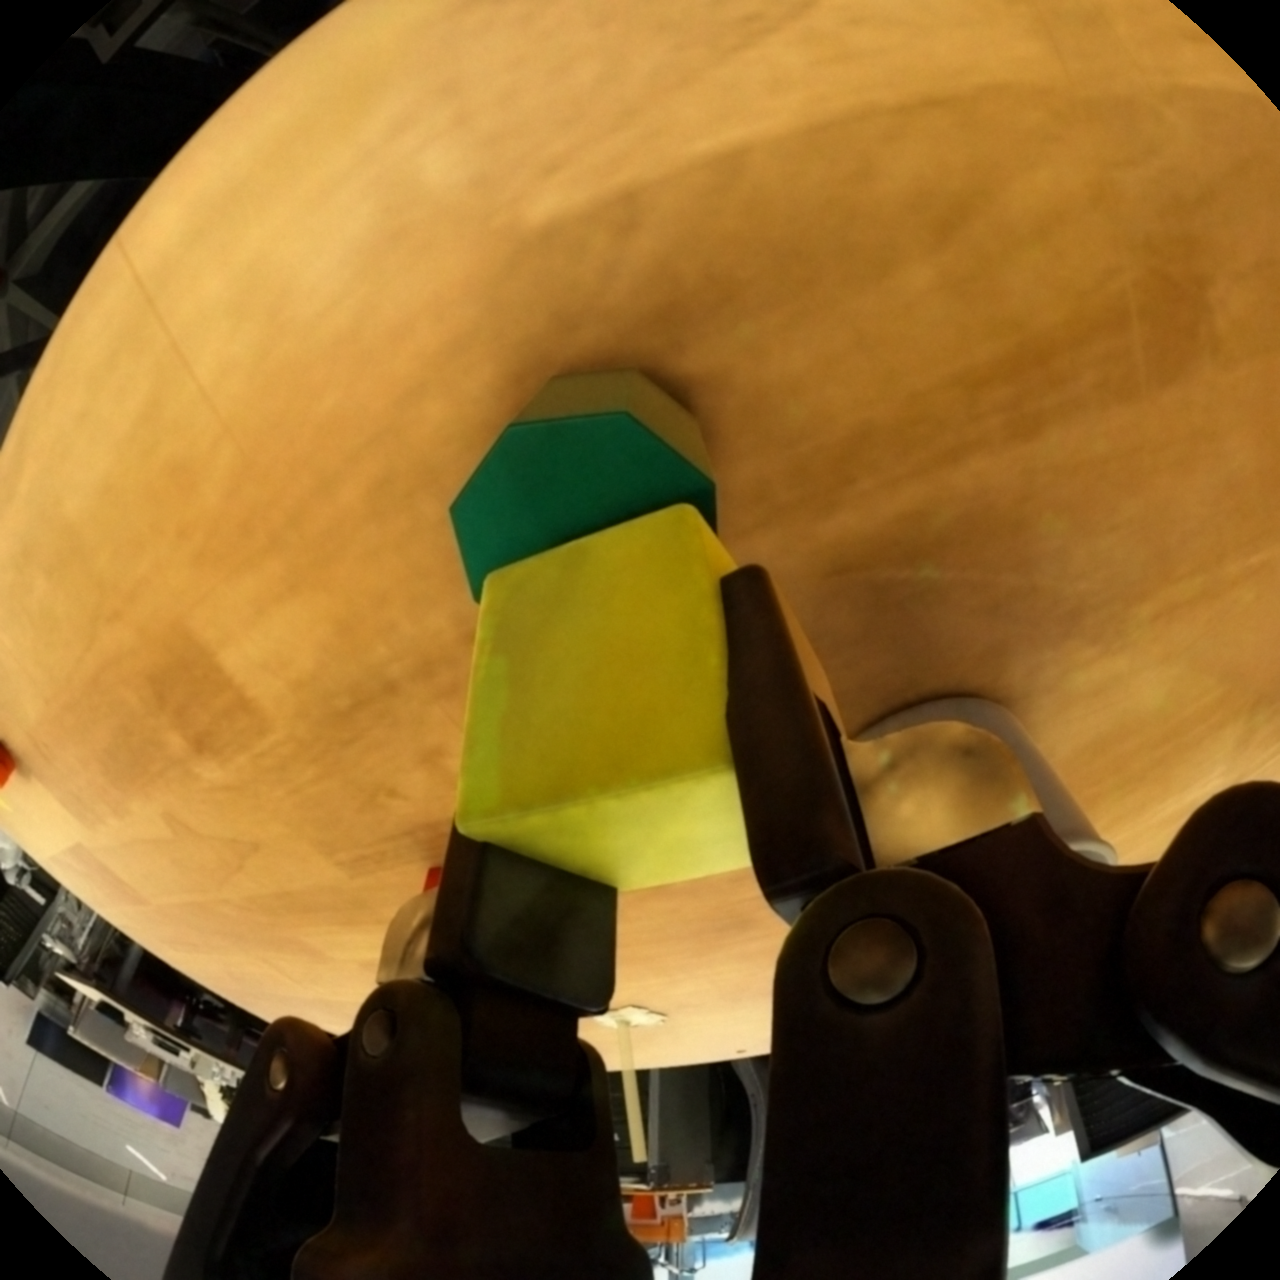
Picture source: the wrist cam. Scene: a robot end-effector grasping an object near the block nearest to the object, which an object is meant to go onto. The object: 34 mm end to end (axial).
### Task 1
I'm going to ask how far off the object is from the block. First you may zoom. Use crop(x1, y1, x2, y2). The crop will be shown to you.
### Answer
crop(390, 380, 1070, 1060)
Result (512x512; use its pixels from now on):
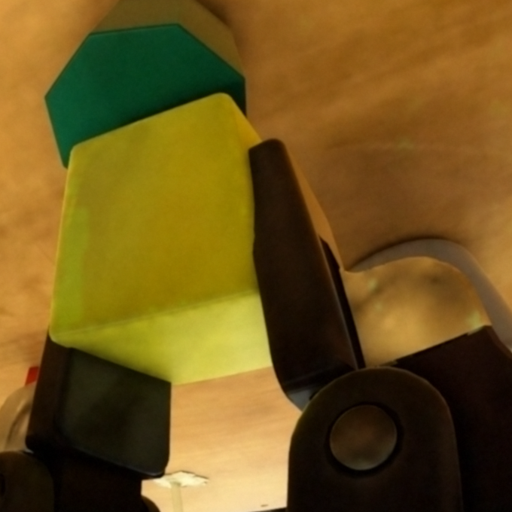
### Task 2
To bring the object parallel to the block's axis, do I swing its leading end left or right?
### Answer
right
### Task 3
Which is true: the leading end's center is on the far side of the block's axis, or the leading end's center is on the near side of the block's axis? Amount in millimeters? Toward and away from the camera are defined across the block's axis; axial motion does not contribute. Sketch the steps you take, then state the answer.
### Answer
Leading end at [188, 167], block at [146, 125]
Gap along the axis ≈ 6.2 mm
Pushed straight on, it lands at [188, 149]
Its miss has a component of 19.8 px to the far side
Scale that way ≈ 4.65 px/mm
Offset = 19.8 / 4.65 = 4.3 mm
So: 4.3 mm to the far side
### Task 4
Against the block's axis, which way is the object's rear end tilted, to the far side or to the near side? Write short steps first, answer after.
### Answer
If it were straight, the object would be seen about 32° from end-on
It's seen about 46° from end-on
Its rear end leans 46 - 32 = 14° to the far side, so its leading end points to the near side
So: far side
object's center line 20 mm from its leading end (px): [199, 262]
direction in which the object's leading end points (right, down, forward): [-0.08, -0.76, 0.64]
